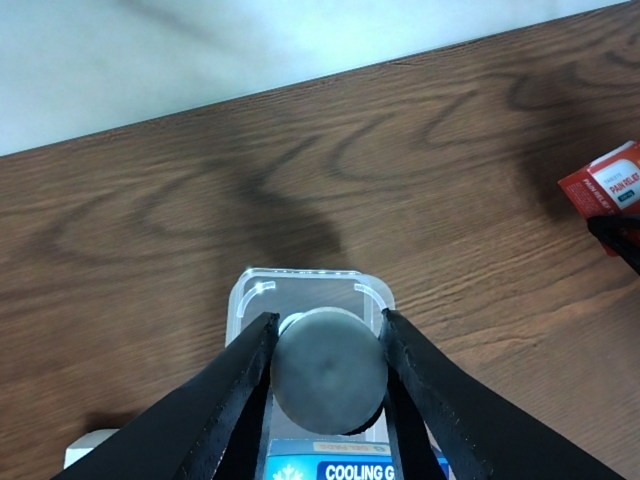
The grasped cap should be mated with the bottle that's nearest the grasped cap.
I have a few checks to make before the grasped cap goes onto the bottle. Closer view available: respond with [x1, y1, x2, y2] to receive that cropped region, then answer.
[210, 230, 460, 480]
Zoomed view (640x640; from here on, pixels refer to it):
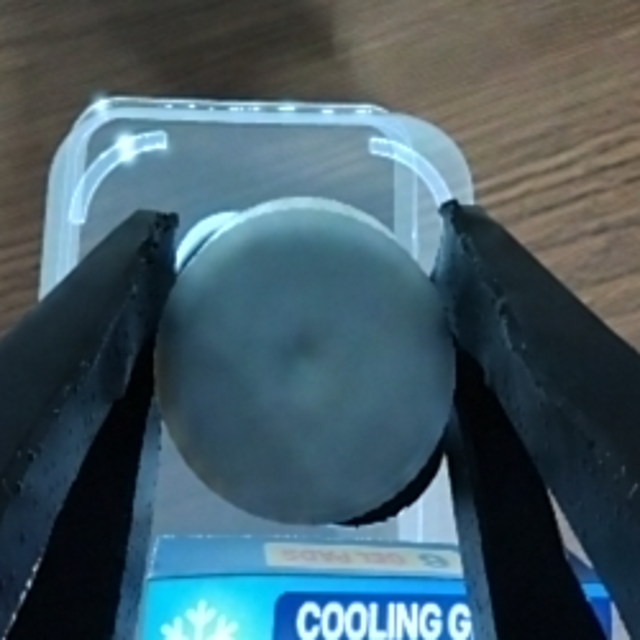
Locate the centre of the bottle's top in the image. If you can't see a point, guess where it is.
x=354, y=420
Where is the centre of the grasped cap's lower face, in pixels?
x=304, y=330
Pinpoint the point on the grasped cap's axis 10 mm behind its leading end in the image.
x=303, y=352
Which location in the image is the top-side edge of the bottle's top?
x=352, y=312
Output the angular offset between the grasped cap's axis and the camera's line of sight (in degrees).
12
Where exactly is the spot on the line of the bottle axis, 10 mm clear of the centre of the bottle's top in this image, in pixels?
x=372, y=447
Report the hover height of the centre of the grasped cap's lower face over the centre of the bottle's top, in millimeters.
7
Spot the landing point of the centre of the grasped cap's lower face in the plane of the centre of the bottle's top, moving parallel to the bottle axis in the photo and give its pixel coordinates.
x=296, y=319
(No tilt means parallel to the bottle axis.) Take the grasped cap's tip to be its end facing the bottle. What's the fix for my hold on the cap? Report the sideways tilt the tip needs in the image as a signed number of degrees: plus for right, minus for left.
-8°
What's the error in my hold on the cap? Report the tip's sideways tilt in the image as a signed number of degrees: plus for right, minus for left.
8°
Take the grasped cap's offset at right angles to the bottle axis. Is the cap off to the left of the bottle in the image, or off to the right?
It's off to the left.
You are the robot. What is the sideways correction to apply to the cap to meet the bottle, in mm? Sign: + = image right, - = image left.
+7 mm
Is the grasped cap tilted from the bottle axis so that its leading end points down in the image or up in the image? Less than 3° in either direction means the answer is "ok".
ok
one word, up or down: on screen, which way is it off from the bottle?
up
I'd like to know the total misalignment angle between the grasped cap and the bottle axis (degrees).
8
